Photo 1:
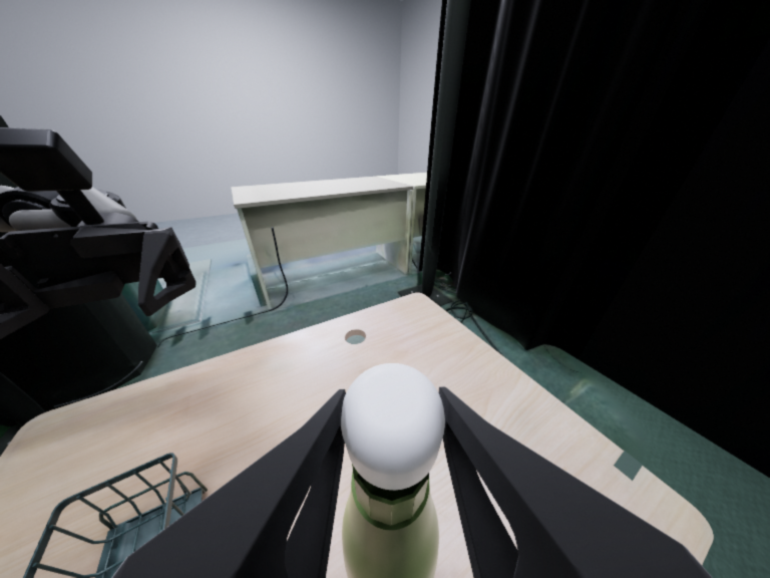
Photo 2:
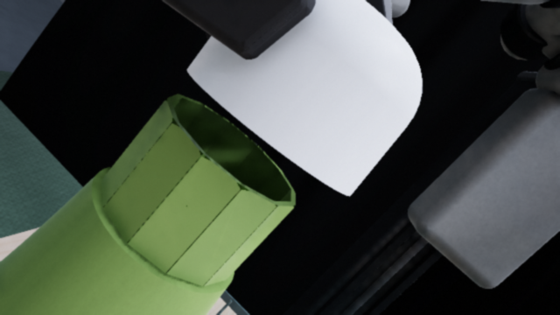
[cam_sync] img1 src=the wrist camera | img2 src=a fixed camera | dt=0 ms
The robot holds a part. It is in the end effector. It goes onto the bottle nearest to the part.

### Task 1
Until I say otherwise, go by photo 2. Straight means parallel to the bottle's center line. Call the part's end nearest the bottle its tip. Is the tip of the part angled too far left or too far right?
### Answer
Too far right

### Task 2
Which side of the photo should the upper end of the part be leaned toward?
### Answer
The right.

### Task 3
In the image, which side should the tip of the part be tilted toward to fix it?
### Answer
Left

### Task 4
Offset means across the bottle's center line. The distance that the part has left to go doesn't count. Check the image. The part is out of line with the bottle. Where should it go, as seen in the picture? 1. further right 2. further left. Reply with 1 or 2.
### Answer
2

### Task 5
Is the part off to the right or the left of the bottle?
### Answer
It's off to the right.

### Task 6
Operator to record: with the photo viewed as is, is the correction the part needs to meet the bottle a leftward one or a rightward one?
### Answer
Leftward

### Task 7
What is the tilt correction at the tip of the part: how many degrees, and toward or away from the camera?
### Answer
5° away from the camera

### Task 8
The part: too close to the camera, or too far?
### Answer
Too close

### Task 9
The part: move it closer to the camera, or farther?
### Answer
Farther

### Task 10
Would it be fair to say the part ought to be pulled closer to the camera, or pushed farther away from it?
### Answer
pushed
